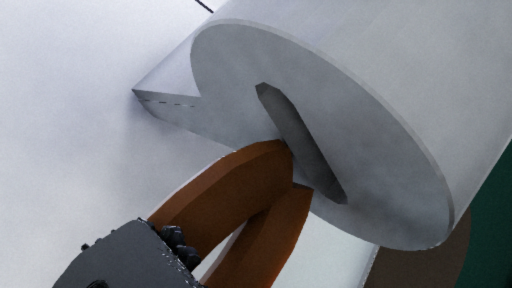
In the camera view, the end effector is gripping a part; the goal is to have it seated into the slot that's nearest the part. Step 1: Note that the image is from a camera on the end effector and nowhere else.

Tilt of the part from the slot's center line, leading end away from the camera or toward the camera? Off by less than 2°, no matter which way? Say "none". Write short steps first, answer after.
Leading end at (293, 163)
30 mm back along its center line: (206, 263)
If it were straight, that would be at (207, 265)
The difference has a component of 0.3 px toward the camera
At about 0.51 px/mm, that's 0.3 / 0.51 = 0.6 mm
Its back end leans asin(0.6 / 30) = 1° that way, so its leading end points away from the camera
=> none

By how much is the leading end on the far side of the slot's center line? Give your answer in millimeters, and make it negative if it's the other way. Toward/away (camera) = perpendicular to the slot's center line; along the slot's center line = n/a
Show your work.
Leading end at (293, 163), slot at (304, 149)
Gap along the axis ≈ 0.5 mm
Pushed straight in, it lands at (295, 161)
Its miss has a component of 15.6 px away from the camera
Scale that way ≈ 1.71 px/mm
Offset = 15.6 / 1.71 = 9.1 mm
=> +9.1

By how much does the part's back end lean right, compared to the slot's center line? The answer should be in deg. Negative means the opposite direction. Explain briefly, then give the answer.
Leading end at (293, 163)
30 mm back along its center line: (206, 263)
If it were straight, that would be at (207, 265)
The difference has a component of 2.1 px left
At about 4.8 px/mm, that's 2.1 / 4.8 = 0.4 mm
Its back end leans asin(0.4 / 30) = 1° that way, so its leading end points right
=> -1
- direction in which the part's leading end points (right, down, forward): [0.64, -0.68, 0.36]
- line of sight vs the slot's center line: 67°
